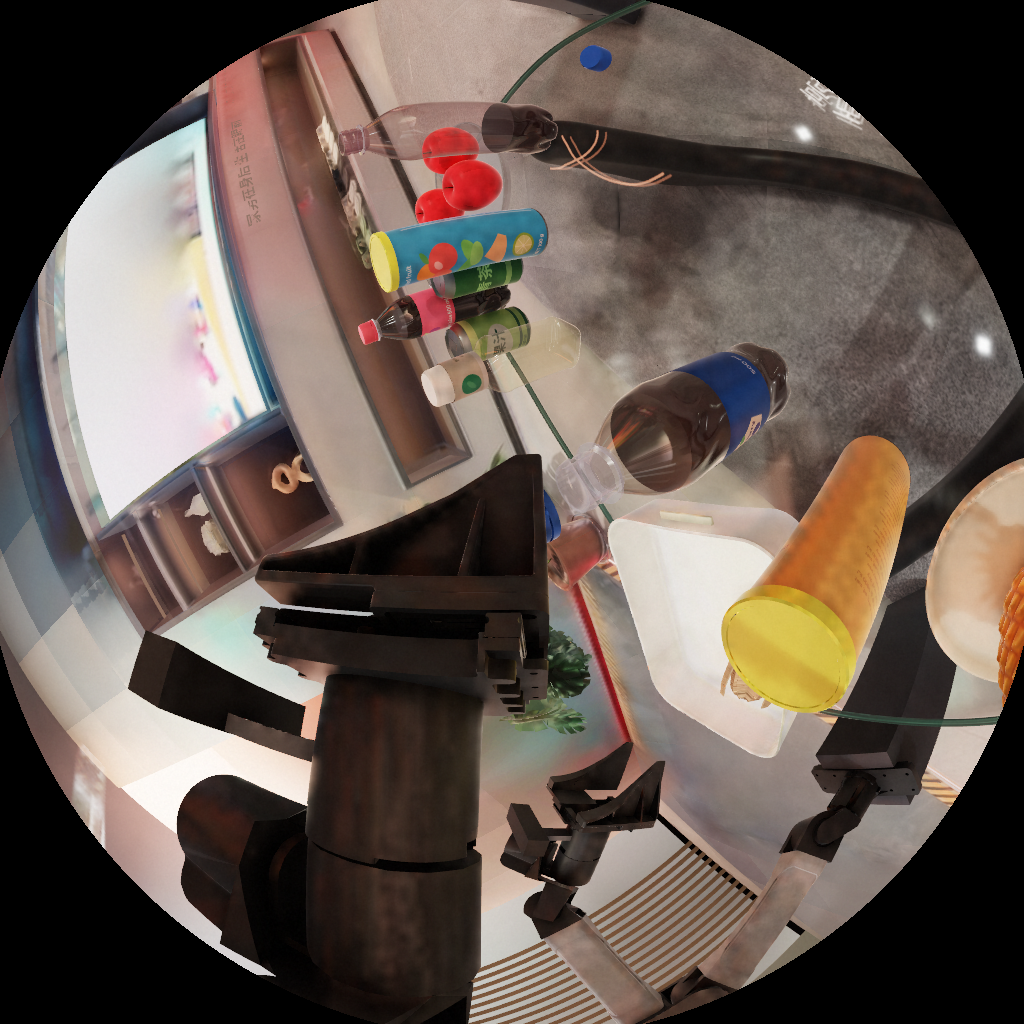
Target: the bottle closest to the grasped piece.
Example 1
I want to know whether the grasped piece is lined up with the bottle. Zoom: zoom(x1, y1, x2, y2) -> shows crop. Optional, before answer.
zoom(470, 430, 600, 560)
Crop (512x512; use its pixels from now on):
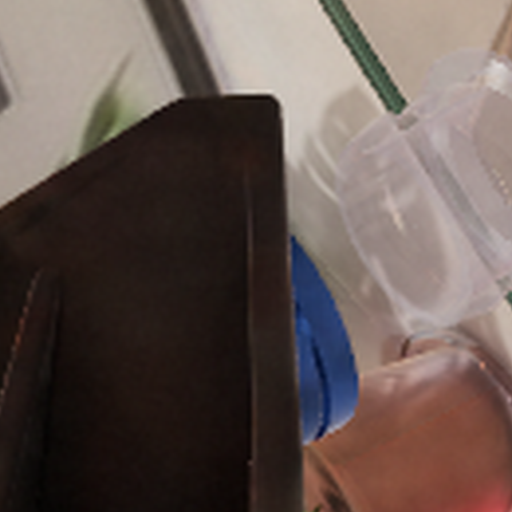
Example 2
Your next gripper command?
It's lined up and straight, so push it straight on.
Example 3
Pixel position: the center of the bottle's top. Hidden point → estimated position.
(400, 234)
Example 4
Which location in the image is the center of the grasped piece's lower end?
(274, 307)
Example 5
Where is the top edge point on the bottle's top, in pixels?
(346, 142)
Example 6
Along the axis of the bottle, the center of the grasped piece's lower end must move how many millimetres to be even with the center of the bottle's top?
19 mm
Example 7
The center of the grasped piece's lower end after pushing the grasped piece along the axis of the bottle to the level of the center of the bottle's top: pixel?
(401, 233)
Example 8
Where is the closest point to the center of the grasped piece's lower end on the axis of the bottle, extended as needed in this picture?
(274, 308)
